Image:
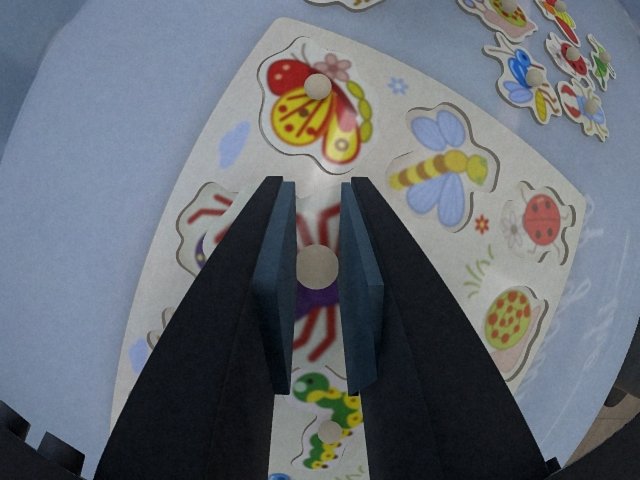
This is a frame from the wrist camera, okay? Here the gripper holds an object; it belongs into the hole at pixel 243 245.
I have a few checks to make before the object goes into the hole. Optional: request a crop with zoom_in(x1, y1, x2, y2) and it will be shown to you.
zoom_in(140, 90, 530, 480)
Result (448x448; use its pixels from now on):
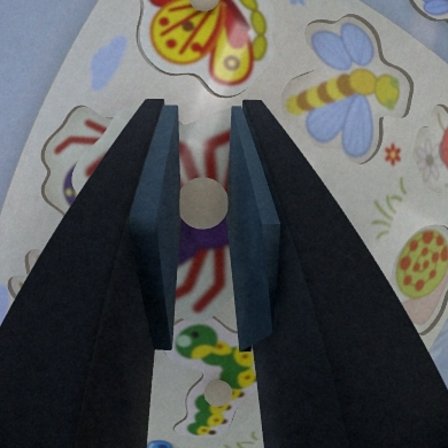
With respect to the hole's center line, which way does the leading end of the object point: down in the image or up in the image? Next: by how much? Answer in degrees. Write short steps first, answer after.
Leading end at (194,213)
10 mm back along its center line: (193,220)
If it were straight, that would be at (194,220)
The difference has a component of 0.2 px down in the image
At about 4.16 px/mm, that's 0.2 / 4.16 = 0.0 mm
Its back end leans asin(0.0 / 10) = 0° that way
=> 0 degrees
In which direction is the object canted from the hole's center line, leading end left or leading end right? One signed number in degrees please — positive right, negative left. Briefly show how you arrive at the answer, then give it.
Leading end at (194,213)
10 mm back along its center line: (193,220)
If it were straight, that would be at (194,220)
The difference has a component of 0.5 px left
At about 4.24 px/mm, that's 0.5 / 4.24 = 0.1 mm
Its back end leans asin(0.1 / 10) = 1° that way, so its leading end points right
=> 1
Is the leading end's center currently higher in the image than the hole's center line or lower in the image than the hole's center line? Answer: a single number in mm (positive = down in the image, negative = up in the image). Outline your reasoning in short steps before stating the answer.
Leading end at (194,213), hole at (118,178)
Gap along the axis ≈ 35.3 mm
Pushed straight in, it lands at (194,199)
Its miss has a component of 21.5 px down in the image
Scale that way ≈ 2.65 px/mm
Offset = 21.5 / 2.65 = 8.1 mm
=> 8.1
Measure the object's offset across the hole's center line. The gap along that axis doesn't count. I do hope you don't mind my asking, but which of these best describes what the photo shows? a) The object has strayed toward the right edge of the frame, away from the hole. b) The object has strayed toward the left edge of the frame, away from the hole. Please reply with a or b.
a
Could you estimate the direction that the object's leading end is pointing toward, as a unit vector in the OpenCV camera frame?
[-0.02, -0.03, 1.00]
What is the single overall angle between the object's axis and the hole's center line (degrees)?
1 degree
